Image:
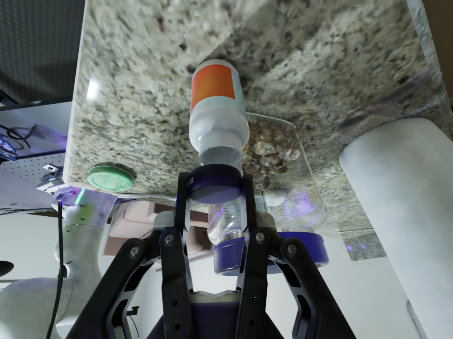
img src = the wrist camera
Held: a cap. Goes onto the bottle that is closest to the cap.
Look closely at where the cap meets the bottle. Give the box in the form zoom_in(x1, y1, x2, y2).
zoom_in(170, 130, 270, 230)
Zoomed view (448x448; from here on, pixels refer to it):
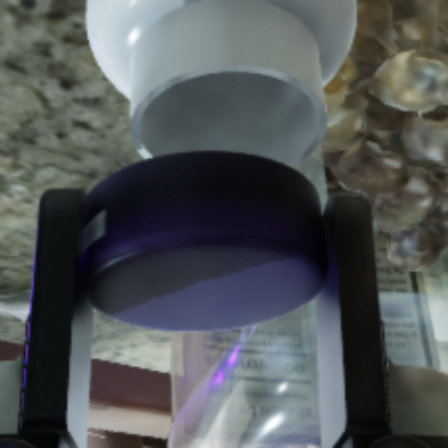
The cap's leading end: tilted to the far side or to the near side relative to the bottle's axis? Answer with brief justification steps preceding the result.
Leading end at [202, 210]
10 mm back along its center line: [204, 265]
If it were straight, that would be at [204, 263]
The difference has a component of 1.7 px to the far side
At about 2.84 px/mm, that's 1.7 / 2.84 = 0.6 mm
Its back end leans asin(0.6 / 10) = 3° that way, so its leading end points to the near side
=> Near side
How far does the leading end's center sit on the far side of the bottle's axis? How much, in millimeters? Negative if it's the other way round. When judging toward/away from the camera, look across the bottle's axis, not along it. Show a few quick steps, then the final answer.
Leading end at [202, 210], bottle at [229, 130]
Gap along the axis ≈ 12.7 mm
Pushed straight on, it lands at [199, 149]
Its miss has a component of 17.3 px to the far side
Scale that way ≈ 3.35 px/mm
Offset = 17.3 / 3.35 = 5.2 mm
=> 5.2
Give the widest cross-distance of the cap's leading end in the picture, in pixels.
237
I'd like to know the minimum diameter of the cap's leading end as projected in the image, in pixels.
111
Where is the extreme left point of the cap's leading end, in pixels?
[83, 217]
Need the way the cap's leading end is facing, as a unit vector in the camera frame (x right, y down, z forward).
[-0.07, -0.87, 0.50]
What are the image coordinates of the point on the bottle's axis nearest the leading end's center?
[233, 193]
